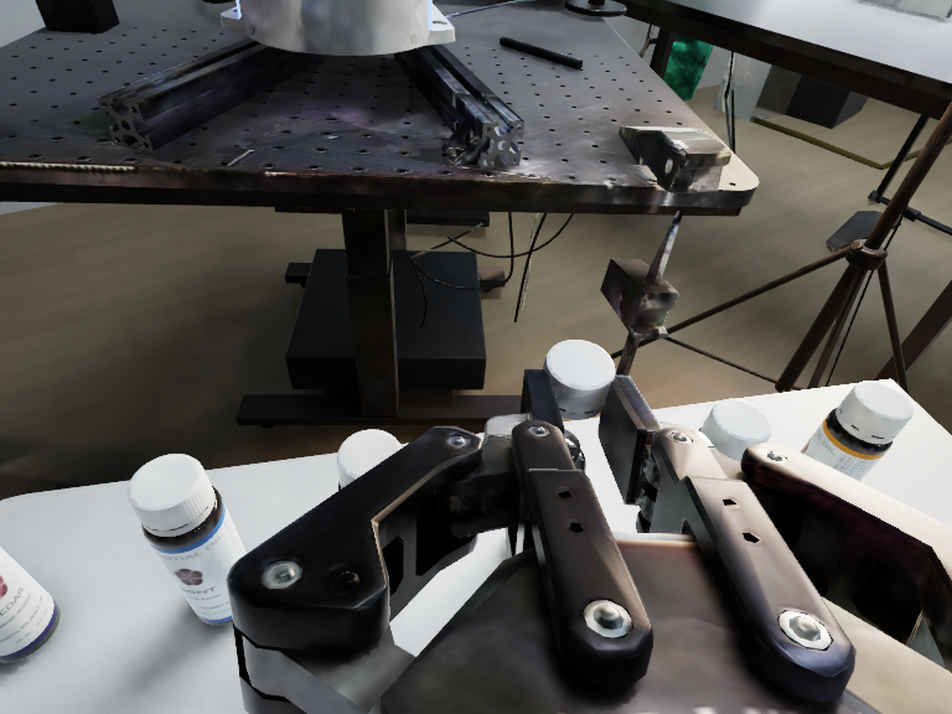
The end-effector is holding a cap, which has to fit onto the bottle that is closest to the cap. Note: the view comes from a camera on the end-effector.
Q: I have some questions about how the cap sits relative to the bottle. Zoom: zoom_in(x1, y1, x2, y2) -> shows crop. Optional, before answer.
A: zoom_in(480, 350, 650, 520)
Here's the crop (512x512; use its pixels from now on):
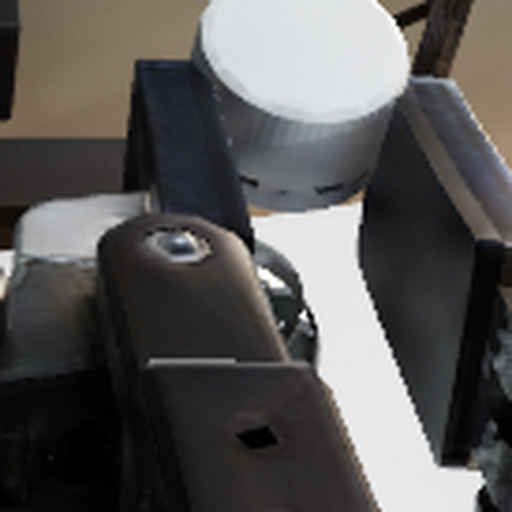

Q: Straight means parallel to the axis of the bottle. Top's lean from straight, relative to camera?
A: 4° toward the camera.

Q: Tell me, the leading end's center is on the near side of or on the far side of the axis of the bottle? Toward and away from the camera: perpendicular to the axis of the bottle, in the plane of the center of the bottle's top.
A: Near side

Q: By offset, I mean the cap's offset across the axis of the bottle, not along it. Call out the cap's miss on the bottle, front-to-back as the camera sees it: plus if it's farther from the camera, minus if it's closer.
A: -2 mm

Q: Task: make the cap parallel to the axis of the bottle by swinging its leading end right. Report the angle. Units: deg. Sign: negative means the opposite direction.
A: 1

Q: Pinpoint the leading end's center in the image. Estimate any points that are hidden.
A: (279, 131)

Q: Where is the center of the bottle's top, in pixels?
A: (235, 286)

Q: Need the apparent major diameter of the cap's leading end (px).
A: 209 px

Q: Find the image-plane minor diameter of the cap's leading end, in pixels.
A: 154 px

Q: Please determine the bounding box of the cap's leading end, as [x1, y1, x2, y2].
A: [176, 54, 381, 213]

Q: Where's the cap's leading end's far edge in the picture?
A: (297, 59)

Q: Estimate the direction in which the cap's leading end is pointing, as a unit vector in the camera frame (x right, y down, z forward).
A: [-0.05, 0.68, 0.73]

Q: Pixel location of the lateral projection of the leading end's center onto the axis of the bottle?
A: (280, 114)

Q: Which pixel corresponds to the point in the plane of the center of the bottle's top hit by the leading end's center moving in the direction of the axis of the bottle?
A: (234, 302)
